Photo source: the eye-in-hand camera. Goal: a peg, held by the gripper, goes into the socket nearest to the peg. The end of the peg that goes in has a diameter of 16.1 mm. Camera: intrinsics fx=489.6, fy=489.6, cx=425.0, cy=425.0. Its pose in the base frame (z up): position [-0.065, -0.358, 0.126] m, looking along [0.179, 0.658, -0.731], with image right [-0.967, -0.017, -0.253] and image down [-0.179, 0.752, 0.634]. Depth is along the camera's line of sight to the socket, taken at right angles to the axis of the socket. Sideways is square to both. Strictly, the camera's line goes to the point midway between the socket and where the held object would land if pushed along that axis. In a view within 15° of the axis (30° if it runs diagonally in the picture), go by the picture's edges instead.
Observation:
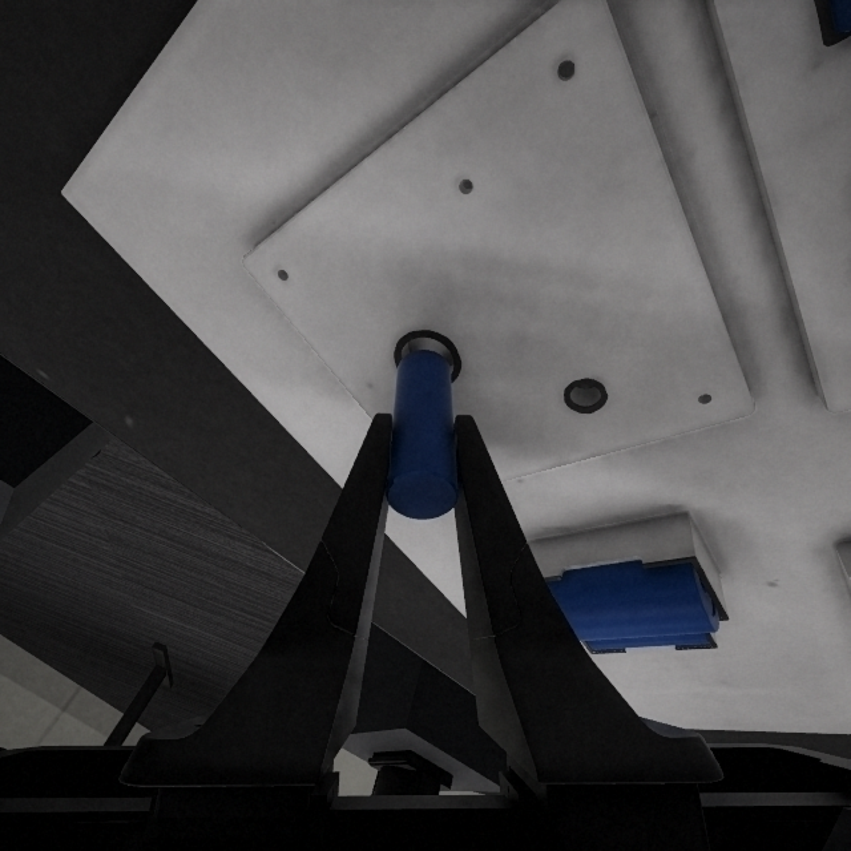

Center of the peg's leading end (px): (423, 372)
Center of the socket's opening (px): (427, 361)
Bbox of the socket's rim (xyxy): [401, 337, 453, 383]
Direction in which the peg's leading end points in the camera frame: [0.00, -0.64, 0.77]
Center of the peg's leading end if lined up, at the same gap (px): (420, 376)
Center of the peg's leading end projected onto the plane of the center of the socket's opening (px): (430, 357)

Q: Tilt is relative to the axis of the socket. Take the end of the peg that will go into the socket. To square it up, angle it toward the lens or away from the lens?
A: Toward the lens

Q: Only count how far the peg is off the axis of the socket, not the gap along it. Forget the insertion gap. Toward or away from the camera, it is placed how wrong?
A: Too much toward the camera

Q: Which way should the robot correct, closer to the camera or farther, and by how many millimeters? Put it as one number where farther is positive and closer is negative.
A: +2 mm

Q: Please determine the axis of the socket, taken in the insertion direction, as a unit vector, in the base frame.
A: [0.00, 0.00, -1.00]

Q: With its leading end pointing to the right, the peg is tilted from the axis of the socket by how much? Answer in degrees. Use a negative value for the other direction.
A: -13

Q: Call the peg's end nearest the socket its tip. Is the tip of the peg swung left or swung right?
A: It's swung left.

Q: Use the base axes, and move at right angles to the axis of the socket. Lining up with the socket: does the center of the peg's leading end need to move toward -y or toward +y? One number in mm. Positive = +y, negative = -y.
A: +2

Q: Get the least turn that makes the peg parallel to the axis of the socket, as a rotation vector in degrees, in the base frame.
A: [-1, 14, 0]

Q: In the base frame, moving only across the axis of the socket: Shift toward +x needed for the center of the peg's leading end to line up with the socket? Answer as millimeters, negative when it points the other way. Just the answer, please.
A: +1

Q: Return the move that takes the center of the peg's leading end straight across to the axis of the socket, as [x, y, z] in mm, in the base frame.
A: [1.1, 1.7, 0.0]
